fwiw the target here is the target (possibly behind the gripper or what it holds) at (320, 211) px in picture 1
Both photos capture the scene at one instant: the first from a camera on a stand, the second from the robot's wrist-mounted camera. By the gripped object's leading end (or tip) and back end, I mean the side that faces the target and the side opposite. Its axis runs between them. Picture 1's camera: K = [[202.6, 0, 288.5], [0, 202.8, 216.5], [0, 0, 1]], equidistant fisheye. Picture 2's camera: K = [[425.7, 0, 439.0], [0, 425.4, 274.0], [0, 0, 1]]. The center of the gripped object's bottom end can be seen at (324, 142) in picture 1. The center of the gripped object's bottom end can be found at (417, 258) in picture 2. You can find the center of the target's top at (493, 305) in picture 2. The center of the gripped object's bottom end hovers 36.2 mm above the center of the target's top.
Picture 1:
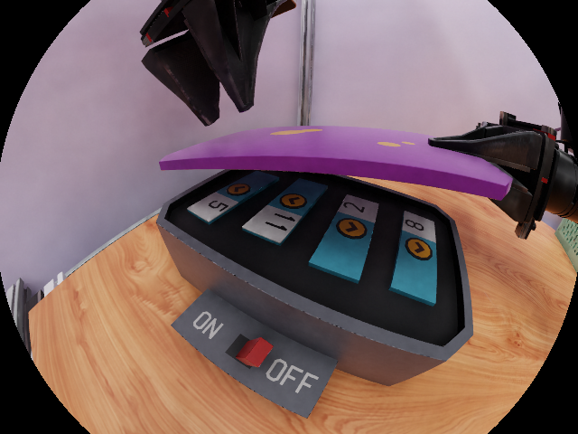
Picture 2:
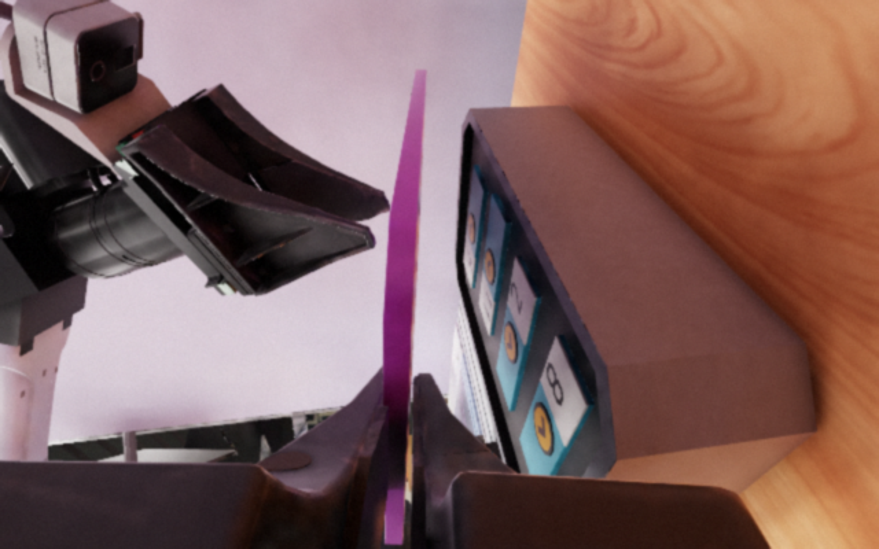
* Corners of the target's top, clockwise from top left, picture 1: (145, 214), (255, 154), (452, 210), (473, 367)
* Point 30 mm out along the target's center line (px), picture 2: (433, 311)
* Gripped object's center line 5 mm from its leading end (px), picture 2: (406, 257)
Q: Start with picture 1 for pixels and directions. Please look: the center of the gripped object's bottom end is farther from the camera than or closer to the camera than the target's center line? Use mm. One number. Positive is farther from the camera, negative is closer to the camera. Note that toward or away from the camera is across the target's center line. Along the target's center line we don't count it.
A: 27
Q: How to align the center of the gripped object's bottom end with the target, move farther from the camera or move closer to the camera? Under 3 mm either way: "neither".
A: Closer
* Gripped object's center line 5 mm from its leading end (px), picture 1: (324, 135)
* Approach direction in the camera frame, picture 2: [0.99, -0.08, 0.13]
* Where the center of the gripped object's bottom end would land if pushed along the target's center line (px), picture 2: (494, 252)
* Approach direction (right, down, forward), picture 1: [-0.03, 0.81, 0.59]
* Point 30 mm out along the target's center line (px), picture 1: (325, 166)
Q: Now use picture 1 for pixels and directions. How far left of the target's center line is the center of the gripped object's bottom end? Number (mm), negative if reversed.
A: 2
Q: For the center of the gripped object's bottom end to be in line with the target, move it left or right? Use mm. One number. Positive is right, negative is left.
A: 2
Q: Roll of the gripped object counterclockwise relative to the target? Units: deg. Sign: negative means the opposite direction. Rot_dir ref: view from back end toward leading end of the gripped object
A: 7
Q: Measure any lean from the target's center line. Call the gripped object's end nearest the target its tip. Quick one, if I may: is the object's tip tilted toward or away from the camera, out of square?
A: Toward
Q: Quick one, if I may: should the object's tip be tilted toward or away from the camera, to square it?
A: Away
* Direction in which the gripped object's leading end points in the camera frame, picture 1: [0.07, 0.86, 0.50]
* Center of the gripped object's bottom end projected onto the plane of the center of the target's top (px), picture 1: (319, 190)
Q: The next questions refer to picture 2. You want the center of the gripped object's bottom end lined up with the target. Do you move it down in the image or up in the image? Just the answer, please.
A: Down
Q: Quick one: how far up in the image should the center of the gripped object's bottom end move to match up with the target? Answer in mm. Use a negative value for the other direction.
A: -25
